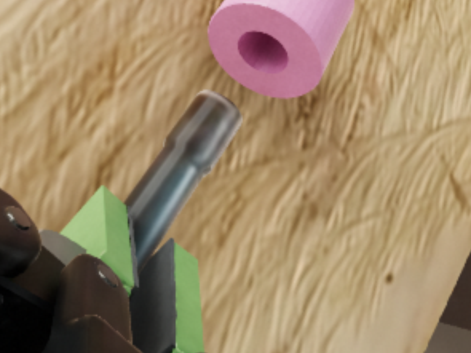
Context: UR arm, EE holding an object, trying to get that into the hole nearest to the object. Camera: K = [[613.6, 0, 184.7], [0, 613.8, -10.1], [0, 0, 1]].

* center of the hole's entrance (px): (262, 52)
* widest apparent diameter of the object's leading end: 54 px
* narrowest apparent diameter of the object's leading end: 24 px
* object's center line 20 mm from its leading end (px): (180, 165)
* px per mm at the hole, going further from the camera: 2.4
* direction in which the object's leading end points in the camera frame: [0.54, -0.64, 0.54]
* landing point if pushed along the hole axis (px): (246, 65)
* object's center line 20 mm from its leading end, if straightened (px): (186, 162)
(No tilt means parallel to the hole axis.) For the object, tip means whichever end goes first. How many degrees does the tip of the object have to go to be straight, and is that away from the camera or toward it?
10°, away from the camera
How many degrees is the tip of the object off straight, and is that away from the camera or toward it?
10°, toward the camera
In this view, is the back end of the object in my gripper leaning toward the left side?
Yes
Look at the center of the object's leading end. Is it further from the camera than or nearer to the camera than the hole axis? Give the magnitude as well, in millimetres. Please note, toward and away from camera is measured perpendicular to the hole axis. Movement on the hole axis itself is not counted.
8.4 mm further
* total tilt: 10°
